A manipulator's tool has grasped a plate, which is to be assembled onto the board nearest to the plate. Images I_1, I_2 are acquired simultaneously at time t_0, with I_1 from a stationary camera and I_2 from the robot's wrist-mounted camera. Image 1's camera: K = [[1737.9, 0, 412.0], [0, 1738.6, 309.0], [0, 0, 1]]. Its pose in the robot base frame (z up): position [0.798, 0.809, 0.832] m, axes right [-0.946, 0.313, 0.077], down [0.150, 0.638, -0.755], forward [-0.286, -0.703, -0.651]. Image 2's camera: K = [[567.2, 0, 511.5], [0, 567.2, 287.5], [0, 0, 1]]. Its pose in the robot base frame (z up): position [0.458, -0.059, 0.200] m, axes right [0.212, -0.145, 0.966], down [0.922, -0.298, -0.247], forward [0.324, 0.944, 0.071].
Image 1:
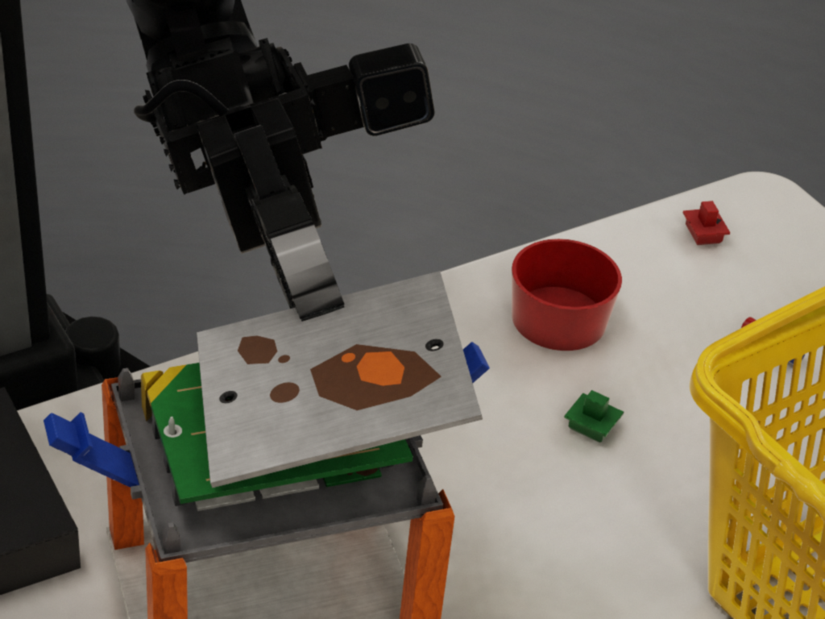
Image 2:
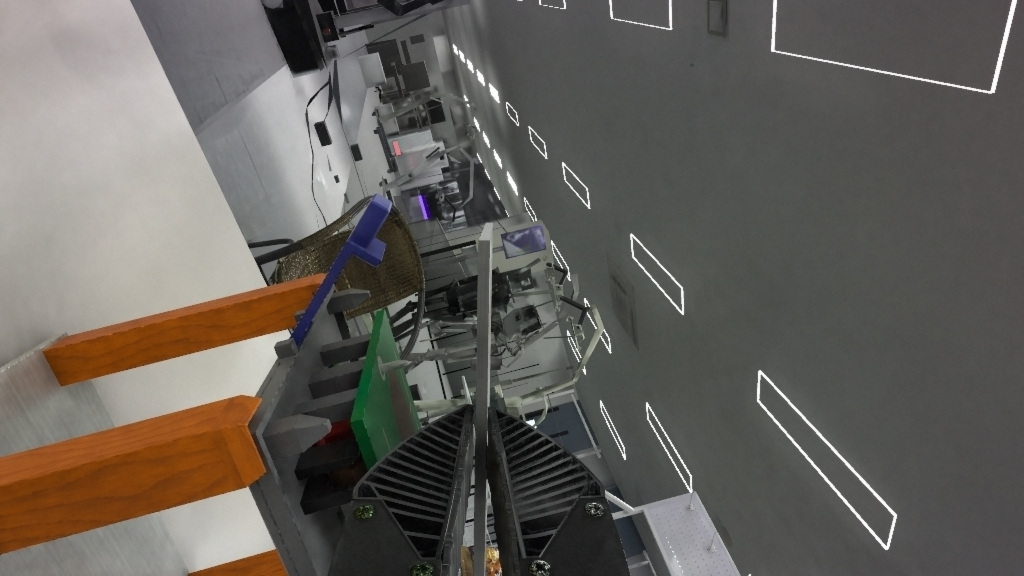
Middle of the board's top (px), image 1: (274, 413)
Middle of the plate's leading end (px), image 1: (332, 376)
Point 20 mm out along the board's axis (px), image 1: (275, 386)
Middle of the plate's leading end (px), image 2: (480, 393)
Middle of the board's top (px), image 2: (420, 486)
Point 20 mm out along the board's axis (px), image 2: (466, 473)
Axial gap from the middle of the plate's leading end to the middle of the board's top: 34 mm
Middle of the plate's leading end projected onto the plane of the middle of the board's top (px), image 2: (403, 414)
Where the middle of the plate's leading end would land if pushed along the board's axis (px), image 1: (330, 421)
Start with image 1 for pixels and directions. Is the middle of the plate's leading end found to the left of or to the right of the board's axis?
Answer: Right
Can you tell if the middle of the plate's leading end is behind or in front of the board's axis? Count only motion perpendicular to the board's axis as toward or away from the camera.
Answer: In front
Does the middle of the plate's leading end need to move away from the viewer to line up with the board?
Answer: Yes
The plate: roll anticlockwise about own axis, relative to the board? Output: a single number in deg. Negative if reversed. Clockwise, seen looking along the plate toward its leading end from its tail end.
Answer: -9
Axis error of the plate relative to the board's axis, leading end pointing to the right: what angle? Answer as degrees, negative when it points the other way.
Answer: +15
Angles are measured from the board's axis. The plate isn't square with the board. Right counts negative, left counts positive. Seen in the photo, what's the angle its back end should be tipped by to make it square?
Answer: -15°
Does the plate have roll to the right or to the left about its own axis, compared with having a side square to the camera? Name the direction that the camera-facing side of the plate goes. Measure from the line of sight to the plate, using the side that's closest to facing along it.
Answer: Left
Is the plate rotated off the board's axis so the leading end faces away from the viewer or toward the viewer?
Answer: Toward
